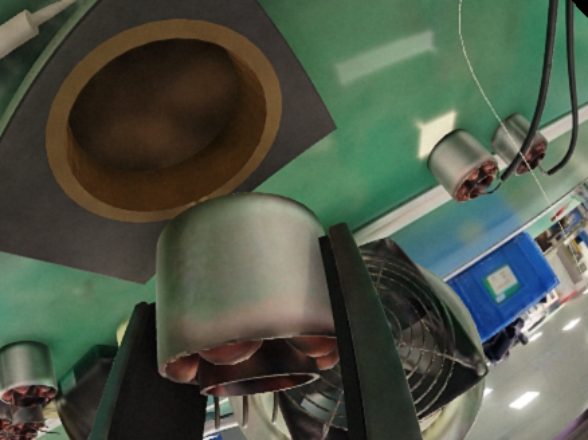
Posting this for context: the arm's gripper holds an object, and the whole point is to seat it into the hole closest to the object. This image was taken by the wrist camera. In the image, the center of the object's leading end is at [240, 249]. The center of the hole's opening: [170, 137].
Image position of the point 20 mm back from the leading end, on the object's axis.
[250, 317]
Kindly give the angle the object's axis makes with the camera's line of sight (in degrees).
56
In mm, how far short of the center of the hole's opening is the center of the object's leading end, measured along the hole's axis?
19.9 mm
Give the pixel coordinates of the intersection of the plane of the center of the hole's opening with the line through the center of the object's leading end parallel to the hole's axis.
[216, 200]
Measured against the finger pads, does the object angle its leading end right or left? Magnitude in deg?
0°
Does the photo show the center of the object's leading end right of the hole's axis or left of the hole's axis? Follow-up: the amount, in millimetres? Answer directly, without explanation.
3.3 mm right
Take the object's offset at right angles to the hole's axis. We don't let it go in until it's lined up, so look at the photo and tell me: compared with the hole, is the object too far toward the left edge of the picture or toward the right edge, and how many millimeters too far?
Toward the right edge, 3.3 mm
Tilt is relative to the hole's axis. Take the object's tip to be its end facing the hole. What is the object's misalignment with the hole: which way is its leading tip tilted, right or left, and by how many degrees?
Right, 15 degrees
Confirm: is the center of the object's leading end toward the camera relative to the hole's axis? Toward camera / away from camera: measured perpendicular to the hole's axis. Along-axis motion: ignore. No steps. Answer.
No
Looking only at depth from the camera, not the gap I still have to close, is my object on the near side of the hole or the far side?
It's on the far side.
